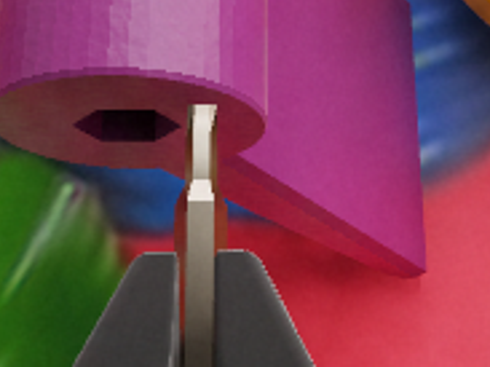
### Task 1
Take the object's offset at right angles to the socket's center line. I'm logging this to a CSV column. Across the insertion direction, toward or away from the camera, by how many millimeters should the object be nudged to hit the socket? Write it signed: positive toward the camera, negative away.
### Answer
-7.8

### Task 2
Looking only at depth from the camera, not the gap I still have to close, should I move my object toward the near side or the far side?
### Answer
Toward the far side.

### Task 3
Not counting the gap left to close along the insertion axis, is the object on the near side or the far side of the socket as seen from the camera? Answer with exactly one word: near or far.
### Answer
near

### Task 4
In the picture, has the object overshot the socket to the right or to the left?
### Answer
It has overshot to the right.
